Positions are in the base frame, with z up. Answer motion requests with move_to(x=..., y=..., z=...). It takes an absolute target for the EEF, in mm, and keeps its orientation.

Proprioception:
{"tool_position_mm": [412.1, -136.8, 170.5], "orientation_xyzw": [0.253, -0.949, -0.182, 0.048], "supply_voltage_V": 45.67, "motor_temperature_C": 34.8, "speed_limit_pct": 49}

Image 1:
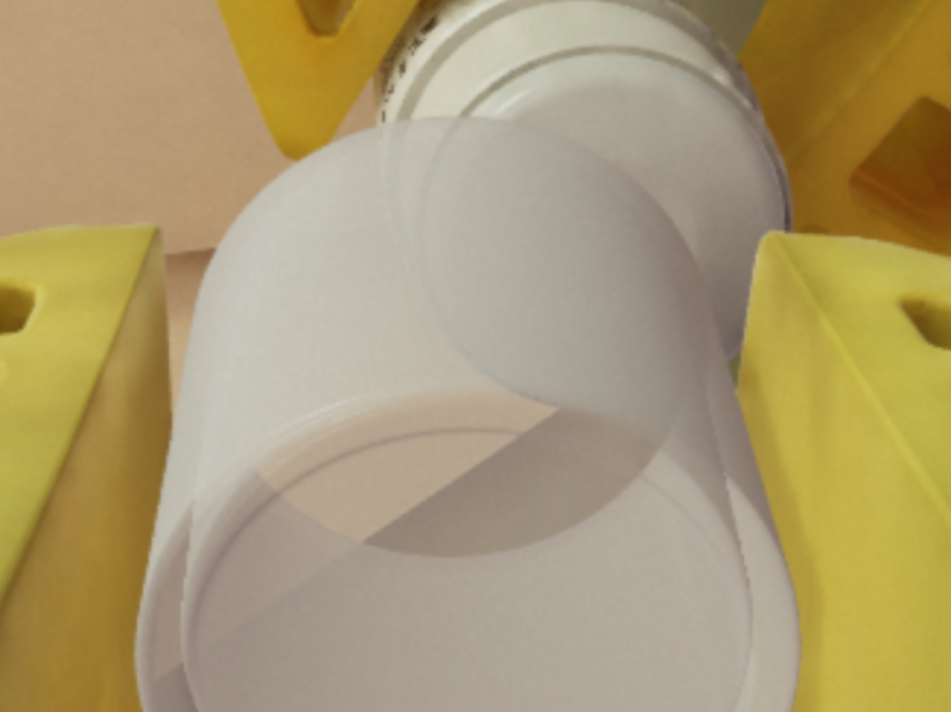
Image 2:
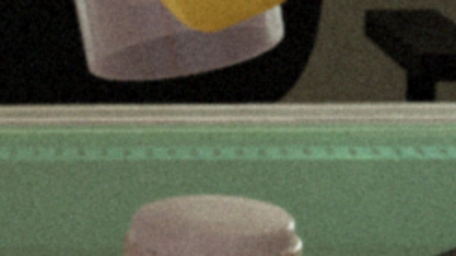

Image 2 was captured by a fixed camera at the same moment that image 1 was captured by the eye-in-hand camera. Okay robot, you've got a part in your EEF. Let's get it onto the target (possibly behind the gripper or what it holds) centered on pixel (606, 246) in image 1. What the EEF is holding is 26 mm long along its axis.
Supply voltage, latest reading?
45.67 V
